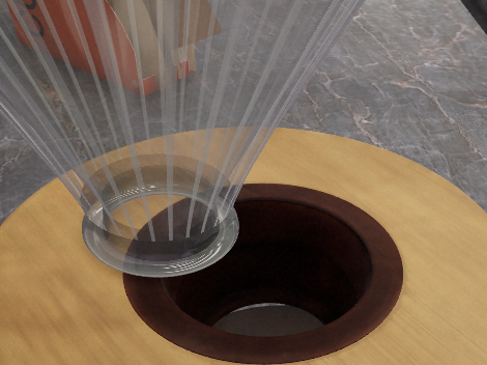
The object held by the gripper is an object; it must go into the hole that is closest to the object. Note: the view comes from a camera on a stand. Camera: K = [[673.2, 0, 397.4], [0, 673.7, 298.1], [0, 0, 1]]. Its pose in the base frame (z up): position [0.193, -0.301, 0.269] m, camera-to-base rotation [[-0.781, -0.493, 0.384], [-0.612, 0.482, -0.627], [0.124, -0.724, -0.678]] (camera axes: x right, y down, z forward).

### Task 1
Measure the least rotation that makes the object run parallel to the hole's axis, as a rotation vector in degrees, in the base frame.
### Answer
[-1, 2, 0]

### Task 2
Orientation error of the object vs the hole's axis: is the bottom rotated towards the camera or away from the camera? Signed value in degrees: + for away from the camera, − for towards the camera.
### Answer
1

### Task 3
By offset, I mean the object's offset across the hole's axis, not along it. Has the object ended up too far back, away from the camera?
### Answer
Yes

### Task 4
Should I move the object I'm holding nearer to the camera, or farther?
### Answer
I should move it nearer.

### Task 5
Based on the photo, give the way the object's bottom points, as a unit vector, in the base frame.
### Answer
[0.04, 0.01, -1.00]

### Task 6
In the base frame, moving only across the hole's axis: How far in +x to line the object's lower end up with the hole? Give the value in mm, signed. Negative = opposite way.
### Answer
-22.8

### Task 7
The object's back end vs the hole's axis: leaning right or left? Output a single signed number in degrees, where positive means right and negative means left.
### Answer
2
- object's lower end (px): (163, 229)
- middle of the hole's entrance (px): (268, 260)
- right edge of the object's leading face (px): (238, 228)
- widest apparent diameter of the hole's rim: 211 px
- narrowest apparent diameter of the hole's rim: 135 px
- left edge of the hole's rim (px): (159, 266)
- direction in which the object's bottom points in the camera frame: [-0.16, 0.71, 0.68]
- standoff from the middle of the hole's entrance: 1.3 mm
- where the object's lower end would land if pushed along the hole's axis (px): (163, 234)
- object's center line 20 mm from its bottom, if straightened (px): (152, 153)
